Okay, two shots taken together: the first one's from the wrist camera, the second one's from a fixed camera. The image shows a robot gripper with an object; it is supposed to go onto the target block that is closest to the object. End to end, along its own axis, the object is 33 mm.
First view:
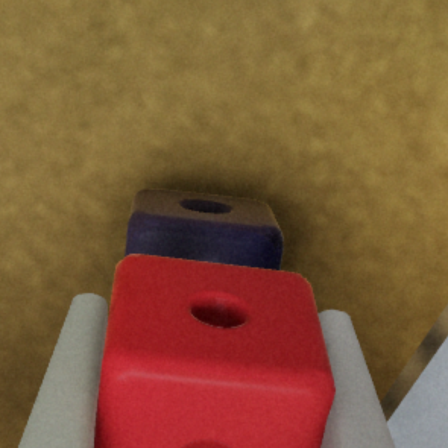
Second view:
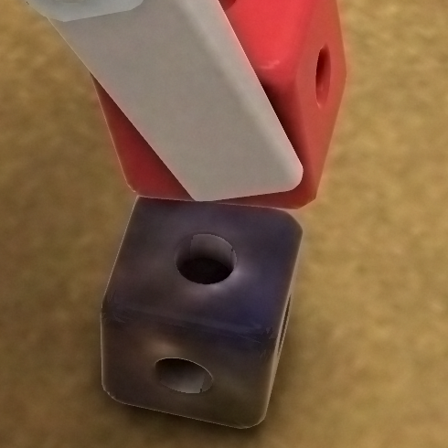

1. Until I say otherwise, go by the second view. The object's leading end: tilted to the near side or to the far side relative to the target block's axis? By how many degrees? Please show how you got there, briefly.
Leading end at (241, 137)
10 mm back along its center line: (232, 98)
If it were straight, that would be at (245, 98)
The difference has a component of 0.8 px to the far side
At about 4.35 px/mm, that's 0.8 / 4.35 = 0.2 mm
Its tail end leans asin(0.2 / 10) = 1° that way, so its leading end points to the near side
Answer: near side, 1°

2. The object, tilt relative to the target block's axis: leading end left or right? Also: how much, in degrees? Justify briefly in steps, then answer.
Leading end at (241, 137)
10 mm back along its center line: (232, 98)
If it were straight, that would be at (245, 98)
The difference has a component of 12.7 px left
At about 5.88 px/mm, that's 12.7 / 5.88 = 2.2 mm
Its tail end leans asin(2.2 / 10) = 13° that way, so its leading end points right
Answer: right, 13°

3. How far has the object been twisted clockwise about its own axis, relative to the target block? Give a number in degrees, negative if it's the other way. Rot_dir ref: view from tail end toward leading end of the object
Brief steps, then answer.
Across its leading end, its midline runs from (153, 131) to (332, 144)
Matched to the target block, that would run from (153, 133) to (332, 142)
So it's rolled about 1° clockwise
Answer: 1
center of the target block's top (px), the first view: (198, 300)
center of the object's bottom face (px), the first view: (202, 338)
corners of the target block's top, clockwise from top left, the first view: (130, 219), (283, 235), (262, 377), (116, 362)
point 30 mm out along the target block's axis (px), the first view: (202, 352)
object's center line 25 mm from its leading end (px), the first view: (204, 429)
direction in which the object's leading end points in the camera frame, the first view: [-0.01, -0.48, 0.88]
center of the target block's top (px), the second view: (205, 257)
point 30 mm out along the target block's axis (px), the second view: (211, 156)
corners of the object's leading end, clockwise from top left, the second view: (176, 66), (349, 76), (313, 216), (129, 201)
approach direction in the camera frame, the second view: [-0.09, 0.57, 0.82]
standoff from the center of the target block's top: 35.8 mm
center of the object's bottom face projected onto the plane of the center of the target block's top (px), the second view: (231, 259)
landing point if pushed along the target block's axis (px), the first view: (197, 278)

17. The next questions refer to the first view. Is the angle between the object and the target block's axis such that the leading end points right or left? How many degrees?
right, 1°
